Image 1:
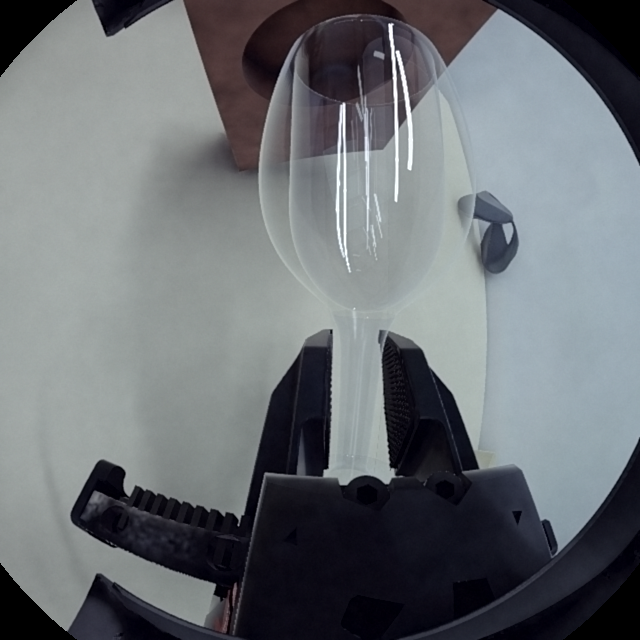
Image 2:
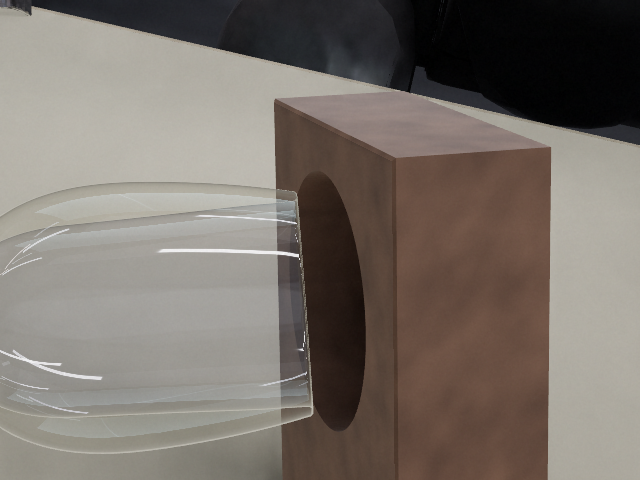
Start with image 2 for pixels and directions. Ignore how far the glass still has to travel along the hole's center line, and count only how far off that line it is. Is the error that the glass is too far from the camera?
No
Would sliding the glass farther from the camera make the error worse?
No
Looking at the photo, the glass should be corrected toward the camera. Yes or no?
No
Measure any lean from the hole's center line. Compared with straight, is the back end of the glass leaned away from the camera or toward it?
Away from the camera
